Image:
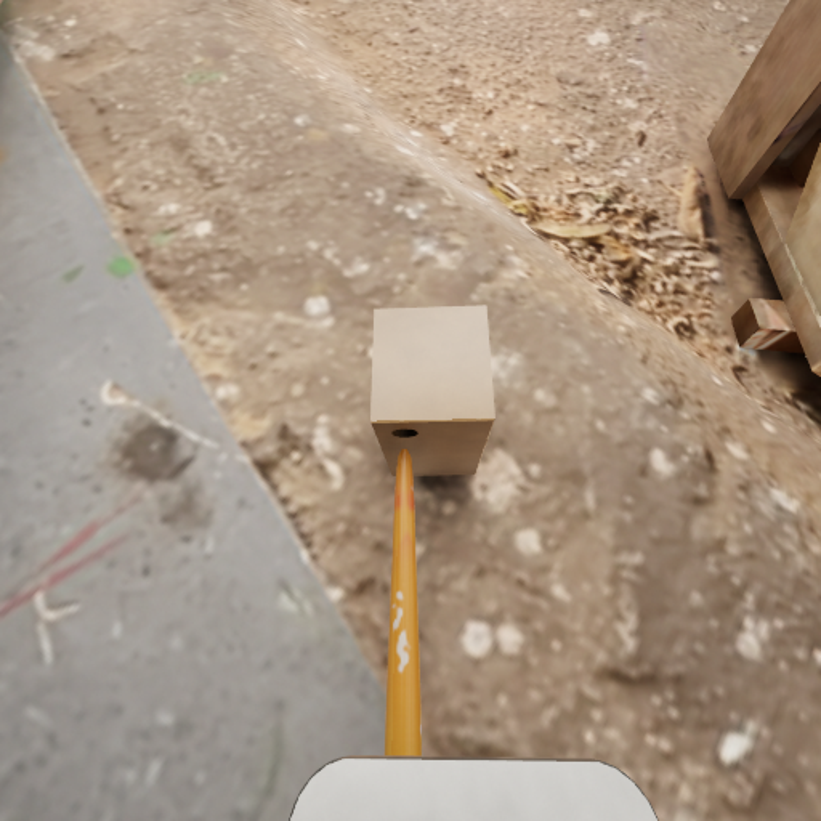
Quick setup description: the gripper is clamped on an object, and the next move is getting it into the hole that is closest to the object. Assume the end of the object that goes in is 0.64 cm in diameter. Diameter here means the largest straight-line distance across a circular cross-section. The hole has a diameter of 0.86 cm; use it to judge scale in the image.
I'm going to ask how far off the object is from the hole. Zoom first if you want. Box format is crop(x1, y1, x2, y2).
crop(310, 400, 480, 570)
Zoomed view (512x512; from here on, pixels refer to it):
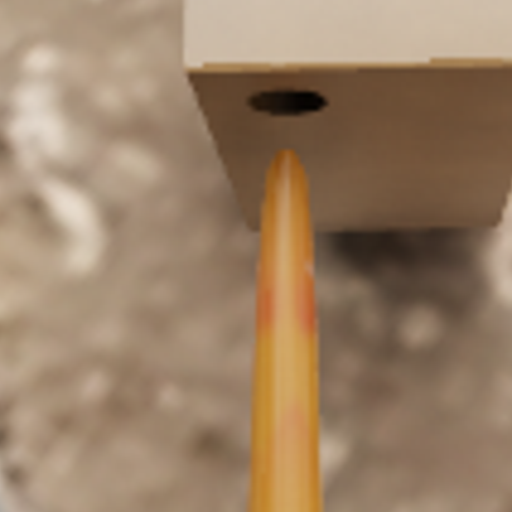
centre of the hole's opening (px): (287,102)
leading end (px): (286,151)
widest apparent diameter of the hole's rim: 79 px
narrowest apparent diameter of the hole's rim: 25 px
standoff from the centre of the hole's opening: 3.2 mm
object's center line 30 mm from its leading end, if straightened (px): (285,428)
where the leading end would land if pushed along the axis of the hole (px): (286,124)
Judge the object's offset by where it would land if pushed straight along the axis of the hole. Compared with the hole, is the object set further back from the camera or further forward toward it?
Further back
